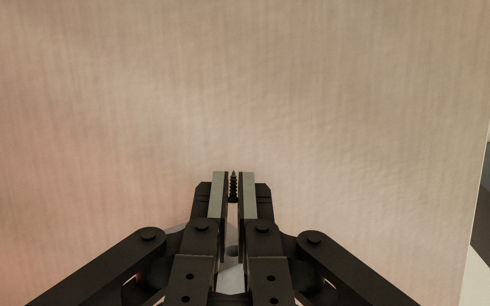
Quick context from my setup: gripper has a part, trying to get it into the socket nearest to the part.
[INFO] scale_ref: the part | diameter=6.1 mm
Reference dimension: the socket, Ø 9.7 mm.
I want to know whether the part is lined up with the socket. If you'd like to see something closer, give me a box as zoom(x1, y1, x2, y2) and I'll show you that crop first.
zoom(170, 120, 310, 260)
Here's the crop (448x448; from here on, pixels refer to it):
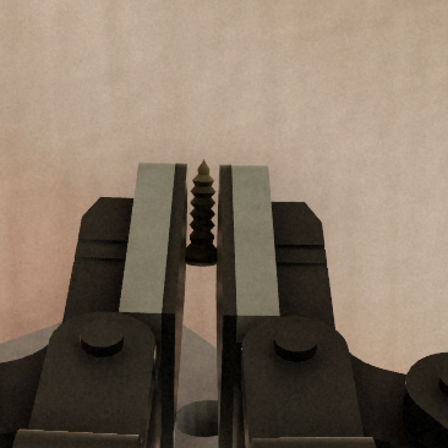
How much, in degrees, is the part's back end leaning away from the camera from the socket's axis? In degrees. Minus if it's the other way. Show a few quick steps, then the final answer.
If it were straight, the part would be seen about 63° from end-on
It's seen about 78° from end-on
Its back end leans 78 - 63 = 15° farther from the camera, so its leading end points closer to the camera
Answer: 15
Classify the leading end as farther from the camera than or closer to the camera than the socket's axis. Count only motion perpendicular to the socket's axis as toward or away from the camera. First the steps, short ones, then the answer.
Leading end at (201, 264), socket at (206, 418)
Gap along the axis ≈ 24.1 mm
Pushed straight in, it lands at (208, 410)
Its miss has a component of 7.5 px farther from the camera
Scale that way ≈ 3.74 px/mm
Offset = 7.5 / 3.74 = 2.0 mm
Answer: farther
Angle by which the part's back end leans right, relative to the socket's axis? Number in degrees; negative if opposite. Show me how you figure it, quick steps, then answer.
Leading end at (201, 264)
10 mm back along its center line: (202, 194)
If it were straight, that would be at (197, 199)
The difference has a component of 5.6 px right
At about 7.14 px/mm, that's 5.6 / 7.14 = 0.8 mm
Its back end leans asin(0.8 / 10) = 5° that way, so its leading end points left
Answer: 5
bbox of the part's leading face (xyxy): [179, 259, 222, 268]
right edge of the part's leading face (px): (222, 264)
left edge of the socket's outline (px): (172, 420)
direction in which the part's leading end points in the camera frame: [-0.03, 0.99, 0.10]
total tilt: 16 degrees
